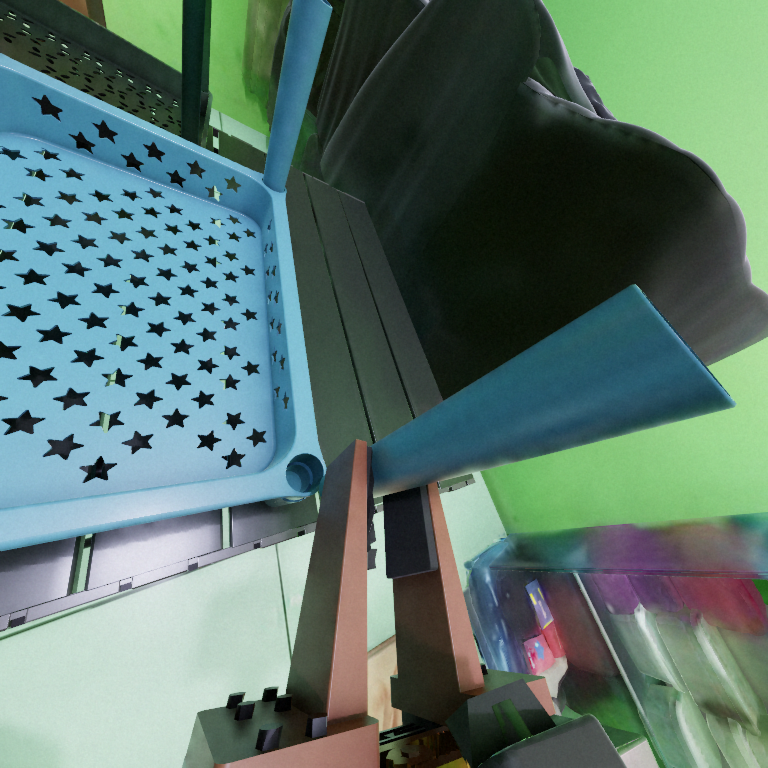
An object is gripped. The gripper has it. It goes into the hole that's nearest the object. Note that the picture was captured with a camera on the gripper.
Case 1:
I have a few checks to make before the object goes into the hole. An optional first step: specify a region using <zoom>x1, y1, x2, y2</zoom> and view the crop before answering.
<zoom>230, 410, 390, 570</zoom>
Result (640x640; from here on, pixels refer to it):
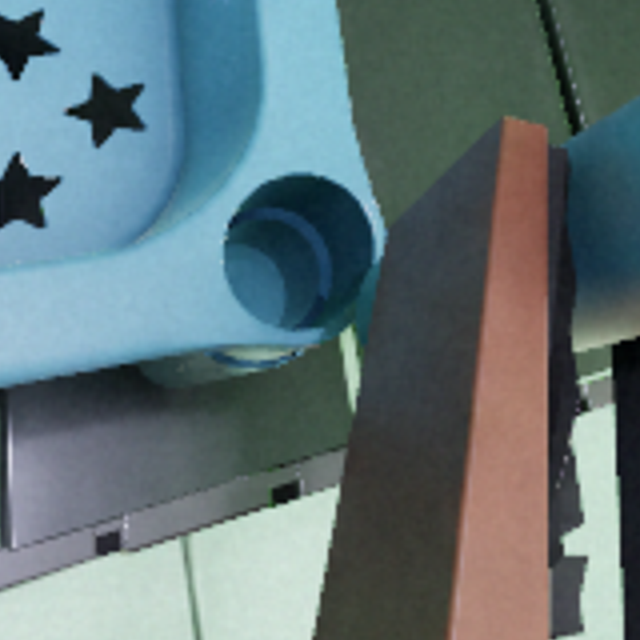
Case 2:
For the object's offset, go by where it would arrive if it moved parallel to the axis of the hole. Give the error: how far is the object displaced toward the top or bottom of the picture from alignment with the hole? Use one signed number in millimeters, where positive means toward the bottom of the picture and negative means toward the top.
+14.4 mm
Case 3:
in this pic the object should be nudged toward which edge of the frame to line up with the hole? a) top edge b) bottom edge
a
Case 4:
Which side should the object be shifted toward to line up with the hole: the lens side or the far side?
the lens side
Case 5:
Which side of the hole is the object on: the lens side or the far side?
the far side
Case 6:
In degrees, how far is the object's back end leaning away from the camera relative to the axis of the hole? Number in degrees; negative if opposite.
0
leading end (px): (418, 314)
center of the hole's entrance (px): (302, 248)
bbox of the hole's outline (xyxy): [223, 173, 374, 329]
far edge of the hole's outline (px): (367, 214)
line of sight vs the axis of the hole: 20 degrees
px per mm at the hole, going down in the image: 7.9
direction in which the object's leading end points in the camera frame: [-0.53, 0.46, 0.71]
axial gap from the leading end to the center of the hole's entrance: 4.8 mm
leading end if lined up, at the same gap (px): (314, 240)
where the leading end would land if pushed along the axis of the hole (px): (404, 321)
